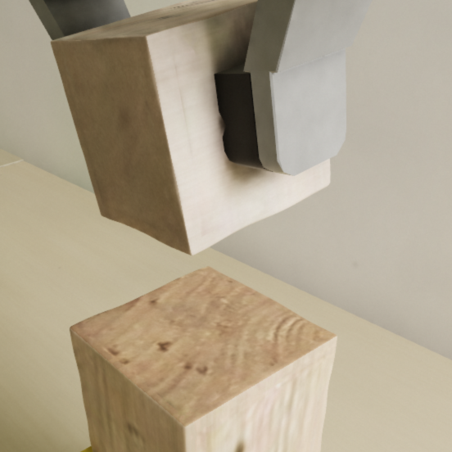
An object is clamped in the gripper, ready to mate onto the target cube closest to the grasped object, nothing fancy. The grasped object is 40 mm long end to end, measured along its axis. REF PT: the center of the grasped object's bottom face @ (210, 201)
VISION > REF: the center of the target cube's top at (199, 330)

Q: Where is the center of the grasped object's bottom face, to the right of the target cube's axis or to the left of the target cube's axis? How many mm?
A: 3.2 mm right
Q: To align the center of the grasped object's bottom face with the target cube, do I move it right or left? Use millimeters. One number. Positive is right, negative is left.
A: -3.2
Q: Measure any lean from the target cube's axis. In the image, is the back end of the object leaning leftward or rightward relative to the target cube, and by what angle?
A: Leftward, 9°
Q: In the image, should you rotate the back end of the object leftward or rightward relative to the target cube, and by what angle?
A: Rightward, 9°
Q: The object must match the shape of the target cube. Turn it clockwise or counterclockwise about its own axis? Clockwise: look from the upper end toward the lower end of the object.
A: counterclockwise
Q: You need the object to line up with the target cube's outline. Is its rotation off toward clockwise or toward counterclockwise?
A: It's off toward clockwise.
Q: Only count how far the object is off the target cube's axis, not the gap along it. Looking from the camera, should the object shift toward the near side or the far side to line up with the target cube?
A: Near side
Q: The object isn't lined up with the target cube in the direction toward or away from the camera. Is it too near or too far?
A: Too far
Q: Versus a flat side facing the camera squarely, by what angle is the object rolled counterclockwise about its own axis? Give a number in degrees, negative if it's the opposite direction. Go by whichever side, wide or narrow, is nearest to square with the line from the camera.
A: 34
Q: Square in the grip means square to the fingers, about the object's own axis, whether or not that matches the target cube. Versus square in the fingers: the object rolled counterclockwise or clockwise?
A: clockwise
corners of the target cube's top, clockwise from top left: (66, 326), (209, 263), (340, 334), (184, 428)
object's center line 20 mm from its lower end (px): (195, 115)
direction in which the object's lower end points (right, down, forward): [0.20, 0.80, 0.56]
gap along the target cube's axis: 30.7 mm
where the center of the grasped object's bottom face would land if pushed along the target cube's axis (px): (211, 309)
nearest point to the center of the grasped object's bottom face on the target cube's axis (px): (196, 219)
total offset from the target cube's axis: 10.1 mm
